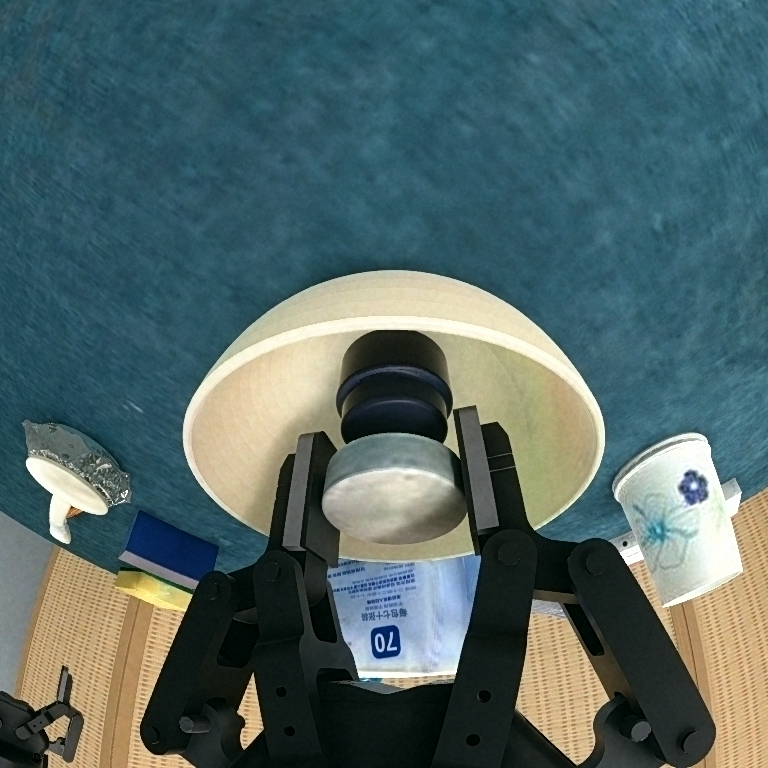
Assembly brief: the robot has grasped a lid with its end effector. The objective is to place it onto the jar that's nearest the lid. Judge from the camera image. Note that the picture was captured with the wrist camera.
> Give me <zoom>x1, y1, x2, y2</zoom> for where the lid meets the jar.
<zoom>290, 330, 510, 550</zoom>
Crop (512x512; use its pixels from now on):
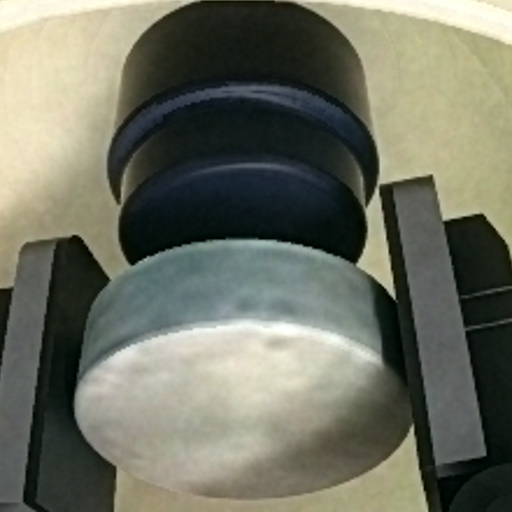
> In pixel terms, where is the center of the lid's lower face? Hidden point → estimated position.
(245, 343)
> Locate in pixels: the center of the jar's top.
(242, 249)
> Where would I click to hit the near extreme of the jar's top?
(242, 164)
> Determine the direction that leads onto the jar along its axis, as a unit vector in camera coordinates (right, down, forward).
[0.02, -0.70, 0.71]
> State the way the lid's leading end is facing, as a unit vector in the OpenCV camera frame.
[0.04, -0.64, 0.77]
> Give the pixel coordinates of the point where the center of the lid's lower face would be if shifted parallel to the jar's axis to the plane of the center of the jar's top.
(246, 247)
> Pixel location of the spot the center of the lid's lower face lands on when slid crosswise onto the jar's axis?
(241, 345)
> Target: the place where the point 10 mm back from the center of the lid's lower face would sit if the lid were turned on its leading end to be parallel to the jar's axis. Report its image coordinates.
(244, 414)
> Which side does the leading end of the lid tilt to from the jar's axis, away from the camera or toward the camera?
Away
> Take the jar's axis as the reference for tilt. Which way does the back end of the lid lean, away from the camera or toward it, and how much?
Toward the camera, 5 degrees.
